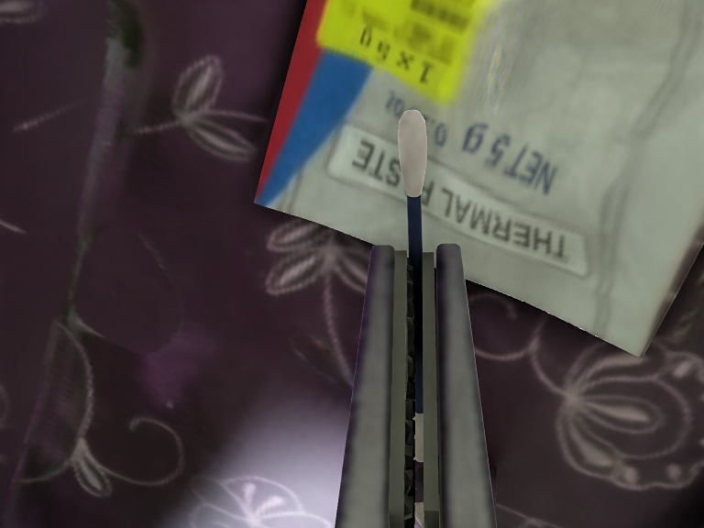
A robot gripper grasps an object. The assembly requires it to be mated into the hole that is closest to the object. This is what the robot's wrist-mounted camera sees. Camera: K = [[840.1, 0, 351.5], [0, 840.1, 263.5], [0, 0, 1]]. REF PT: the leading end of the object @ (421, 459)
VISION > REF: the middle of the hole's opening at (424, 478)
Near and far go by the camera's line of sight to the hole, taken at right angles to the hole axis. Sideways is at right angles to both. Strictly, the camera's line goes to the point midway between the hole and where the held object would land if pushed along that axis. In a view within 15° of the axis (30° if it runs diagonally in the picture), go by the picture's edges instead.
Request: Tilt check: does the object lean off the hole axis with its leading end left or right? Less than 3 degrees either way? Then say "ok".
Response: Left
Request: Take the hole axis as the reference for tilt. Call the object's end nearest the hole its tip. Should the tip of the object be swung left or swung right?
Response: It should be swung right.
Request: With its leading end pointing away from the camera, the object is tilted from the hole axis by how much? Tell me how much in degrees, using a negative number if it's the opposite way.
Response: 9.7
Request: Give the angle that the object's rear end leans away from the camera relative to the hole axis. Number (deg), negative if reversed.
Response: -9.7
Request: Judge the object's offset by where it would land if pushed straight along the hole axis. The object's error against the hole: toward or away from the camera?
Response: Away
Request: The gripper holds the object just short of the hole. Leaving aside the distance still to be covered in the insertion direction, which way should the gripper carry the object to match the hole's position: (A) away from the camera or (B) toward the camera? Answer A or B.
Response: B
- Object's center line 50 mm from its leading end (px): (416, 268)
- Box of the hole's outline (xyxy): [410, 465, 438, 490]
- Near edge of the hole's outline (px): (430, 487)
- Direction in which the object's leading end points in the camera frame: [0.07, 0.80, 0.59]
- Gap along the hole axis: 1.6 mm
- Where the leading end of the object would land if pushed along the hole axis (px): (424, 464)
